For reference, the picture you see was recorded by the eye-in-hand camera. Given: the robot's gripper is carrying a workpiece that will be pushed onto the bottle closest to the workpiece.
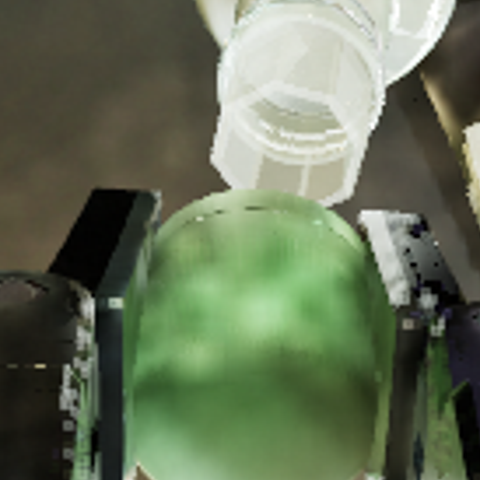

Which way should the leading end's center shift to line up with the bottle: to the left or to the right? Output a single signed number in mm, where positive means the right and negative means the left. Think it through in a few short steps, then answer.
Leading end at [258, 280], bottle at [288, 152]
Gap along the axis ≈ 31.3 mm
Pushed straight on, it lands at [286, 142]
Its miss has a component of 3.5 px to the left
Scale that way ≈ 7.64 px/mm
Offset = 3.5 / 7.64 = 0.5 mm
=> +0.5
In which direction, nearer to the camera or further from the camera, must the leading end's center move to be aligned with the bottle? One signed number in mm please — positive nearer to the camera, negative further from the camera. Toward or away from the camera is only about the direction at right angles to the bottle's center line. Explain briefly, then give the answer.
Leading end at [258, 280], bottle at [288, 152]
Gap along the axis ≈ 31.3 mm
Pushed straight on, it lands at [286, 142]
Its miss has a component of 10.1 px nearer to the camera
Scale that way ≈ 6.71 px/mm
Offset = 10.1 / 6.71 = 1.5 mm
=> -1.5
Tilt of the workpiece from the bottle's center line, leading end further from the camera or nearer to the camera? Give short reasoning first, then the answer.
If it were straight, the workpiece would be seen about 36° from end-on
It's seen about 40° from end-on
Its rear end leans 40 - 36 = 4° further from the camera, so its leading end points nearer to the camera
=> nearer
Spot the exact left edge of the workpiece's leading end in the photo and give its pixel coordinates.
[143, 265]
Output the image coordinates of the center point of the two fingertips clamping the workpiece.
[257, 287]
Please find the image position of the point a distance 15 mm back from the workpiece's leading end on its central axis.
[254, 378]
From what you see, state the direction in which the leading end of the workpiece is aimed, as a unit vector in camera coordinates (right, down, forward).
[-0.04, -0.69, 0.72]
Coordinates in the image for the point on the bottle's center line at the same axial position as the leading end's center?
[260, 292]
